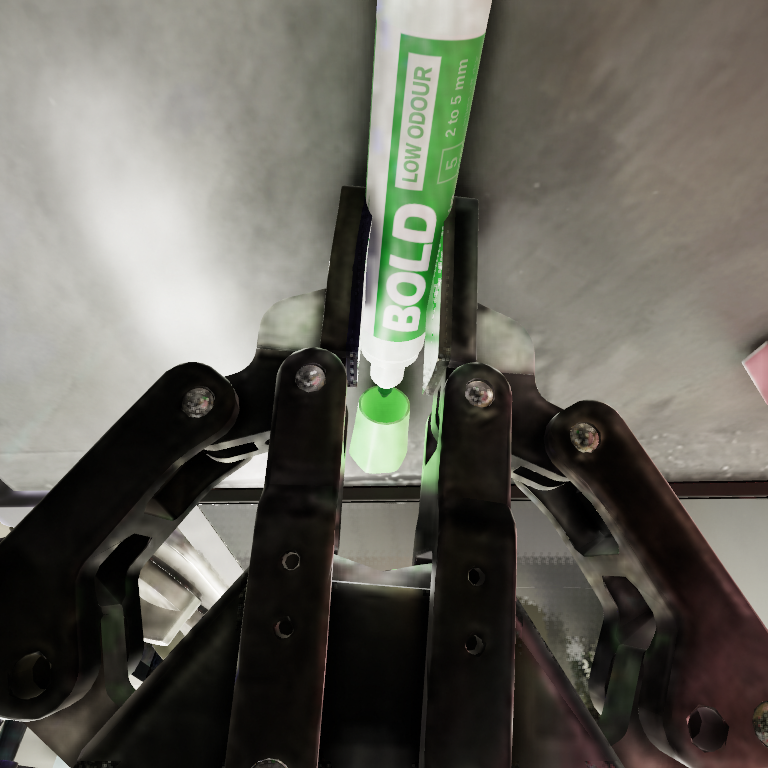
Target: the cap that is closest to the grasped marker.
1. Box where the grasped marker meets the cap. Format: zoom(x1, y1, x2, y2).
zoom(320, 330, 460, 470)
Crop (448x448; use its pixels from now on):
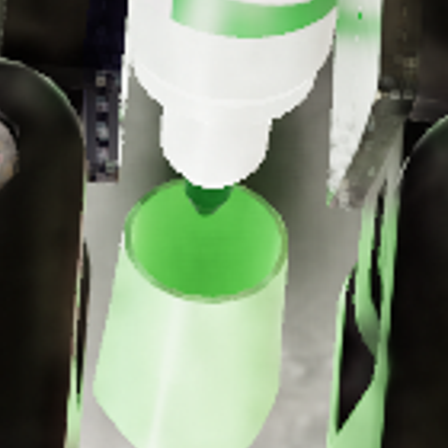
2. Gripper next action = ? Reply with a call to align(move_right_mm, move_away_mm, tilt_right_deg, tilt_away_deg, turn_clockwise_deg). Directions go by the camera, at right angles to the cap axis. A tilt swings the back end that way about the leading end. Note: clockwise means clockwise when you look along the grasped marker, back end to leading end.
align(0.4, -1.9, 0, 0, 0)
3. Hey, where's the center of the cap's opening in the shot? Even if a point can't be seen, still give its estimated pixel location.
[206, 238]
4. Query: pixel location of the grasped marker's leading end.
[205, 210]
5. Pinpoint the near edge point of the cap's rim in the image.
[198, 297]
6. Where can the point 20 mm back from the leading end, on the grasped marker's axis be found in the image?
[225, 52]
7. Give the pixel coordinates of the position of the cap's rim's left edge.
[131, 228]
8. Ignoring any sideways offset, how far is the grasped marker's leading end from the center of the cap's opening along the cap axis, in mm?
2 mm
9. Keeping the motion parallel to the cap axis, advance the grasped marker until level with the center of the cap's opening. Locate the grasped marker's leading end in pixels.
[203, 221]
